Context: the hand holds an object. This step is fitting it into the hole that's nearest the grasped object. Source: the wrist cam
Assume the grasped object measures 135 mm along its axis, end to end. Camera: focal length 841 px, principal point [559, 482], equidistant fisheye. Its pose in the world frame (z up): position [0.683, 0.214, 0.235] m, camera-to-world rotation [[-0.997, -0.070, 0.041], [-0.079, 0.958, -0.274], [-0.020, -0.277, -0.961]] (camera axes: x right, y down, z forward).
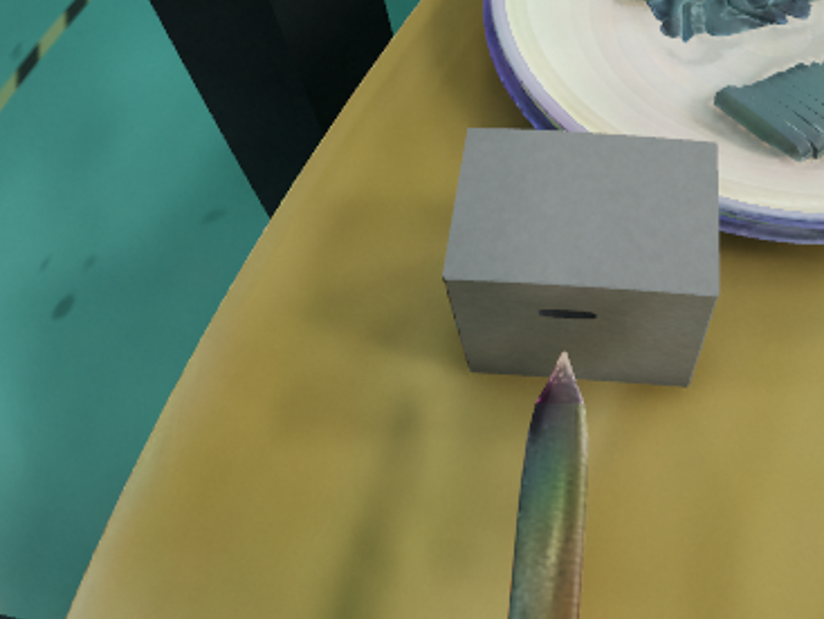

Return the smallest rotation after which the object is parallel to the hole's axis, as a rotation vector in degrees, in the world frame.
[-9, 0, 0]
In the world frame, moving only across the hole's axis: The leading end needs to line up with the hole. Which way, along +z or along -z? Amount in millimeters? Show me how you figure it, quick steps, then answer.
Move right ≈ -0.1 mm, along [-1.00, 0.00, -0.05]
Move farther from the camera ≈ 5.3 mm, along [0.05, 0.00, -1.00]
z: -0.1 × -0.05 + 5.3 × -1.0 = -5.3 mm
Answer: -z, 5.3 mm
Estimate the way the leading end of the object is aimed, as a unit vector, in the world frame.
[0.01, -0.99, -0.15]
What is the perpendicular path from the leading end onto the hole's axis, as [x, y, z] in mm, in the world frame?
[0.4, 0.0, -5.3]
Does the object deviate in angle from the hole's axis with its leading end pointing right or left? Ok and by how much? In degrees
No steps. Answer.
0°
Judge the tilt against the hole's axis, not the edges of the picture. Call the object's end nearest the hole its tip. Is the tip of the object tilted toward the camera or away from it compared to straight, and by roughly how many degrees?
Away from the camera, 9°
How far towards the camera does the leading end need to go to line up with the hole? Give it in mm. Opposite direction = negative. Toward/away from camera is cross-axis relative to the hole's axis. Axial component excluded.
-5.3
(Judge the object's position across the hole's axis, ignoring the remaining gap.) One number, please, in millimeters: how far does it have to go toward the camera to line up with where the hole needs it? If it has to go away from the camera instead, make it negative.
-5.3 mm
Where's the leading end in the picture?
[564, 351]
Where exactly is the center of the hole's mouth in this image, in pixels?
[567, 314]
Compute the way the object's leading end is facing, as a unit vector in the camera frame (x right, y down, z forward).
[0.07, -0.91, 0.41]
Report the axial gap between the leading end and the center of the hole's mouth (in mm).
13.1 mm
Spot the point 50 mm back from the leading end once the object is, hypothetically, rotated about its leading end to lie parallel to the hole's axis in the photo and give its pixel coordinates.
[547, 552]
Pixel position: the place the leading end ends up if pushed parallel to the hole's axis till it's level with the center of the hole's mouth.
[568, 304]
